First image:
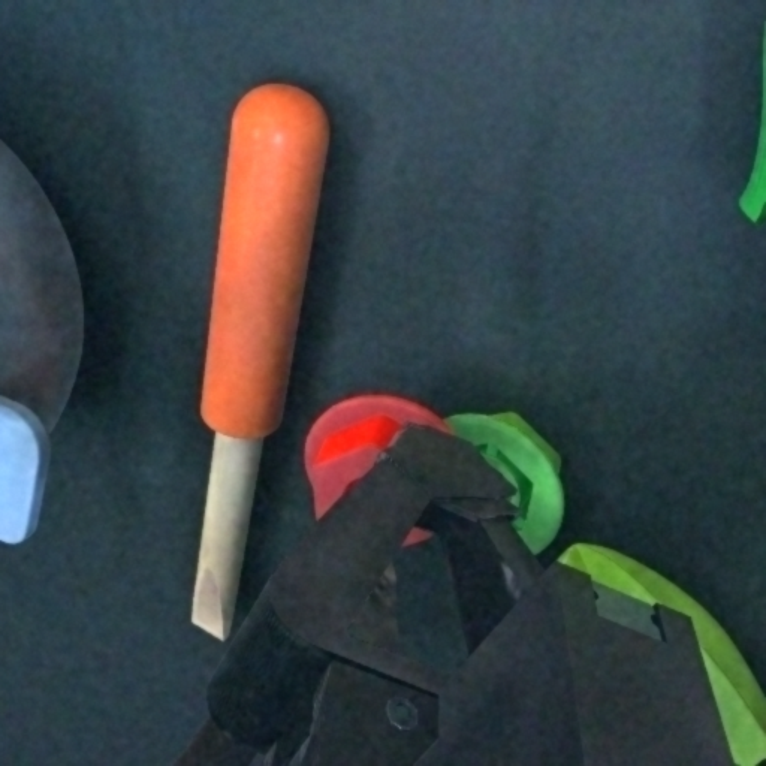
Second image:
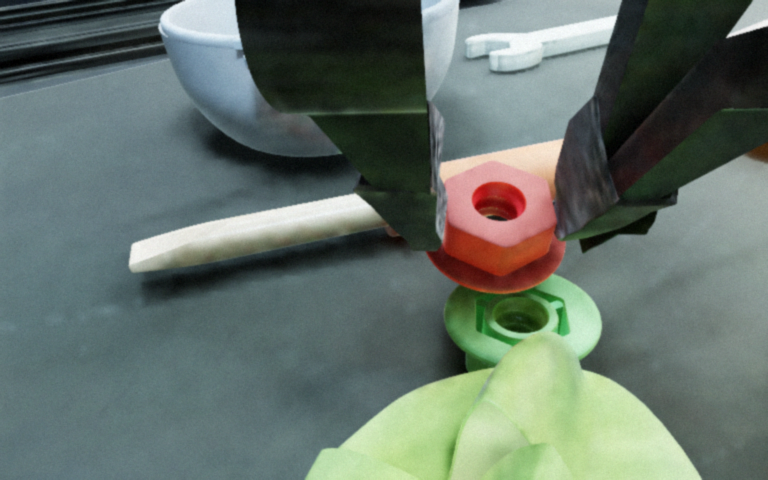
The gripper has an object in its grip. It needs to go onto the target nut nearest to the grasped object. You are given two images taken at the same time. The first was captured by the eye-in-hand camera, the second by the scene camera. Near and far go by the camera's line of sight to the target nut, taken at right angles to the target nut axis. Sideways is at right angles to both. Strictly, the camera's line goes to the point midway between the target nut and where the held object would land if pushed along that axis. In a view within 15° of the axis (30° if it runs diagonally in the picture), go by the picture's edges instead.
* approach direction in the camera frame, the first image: [0.48, -0.37, 0.80]
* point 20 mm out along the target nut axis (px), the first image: [440, 542]
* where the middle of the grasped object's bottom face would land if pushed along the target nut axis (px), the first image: [404, 447]
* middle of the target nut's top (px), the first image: [481, 492]
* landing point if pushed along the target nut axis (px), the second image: [491, 263]
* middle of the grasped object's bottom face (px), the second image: [491, 237]
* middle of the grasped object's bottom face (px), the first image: [386, 464]
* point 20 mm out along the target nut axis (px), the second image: [526, 235]
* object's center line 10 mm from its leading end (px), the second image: [497, 209]
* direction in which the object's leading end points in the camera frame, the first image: [0.21, -0.50, 0.84]

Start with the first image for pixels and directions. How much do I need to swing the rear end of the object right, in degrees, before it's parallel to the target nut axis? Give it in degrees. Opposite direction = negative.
-17

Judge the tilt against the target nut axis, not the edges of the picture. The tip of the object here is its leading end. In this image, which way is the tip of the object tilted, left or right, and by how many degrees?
Left, 17 degrees
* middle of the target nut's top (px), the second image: [520, 310]

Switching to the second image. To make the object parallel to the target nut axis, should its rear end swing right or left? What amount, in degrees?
6° left

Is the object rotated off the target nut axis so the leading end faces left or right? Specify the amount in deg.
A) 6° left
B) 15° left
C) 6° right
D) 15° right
A

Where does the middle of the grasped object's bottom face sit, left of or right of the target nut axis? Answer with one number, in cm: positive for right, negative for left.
-0.75

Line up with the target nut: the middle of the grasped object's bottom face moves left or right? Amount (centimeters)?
0.75 cm right
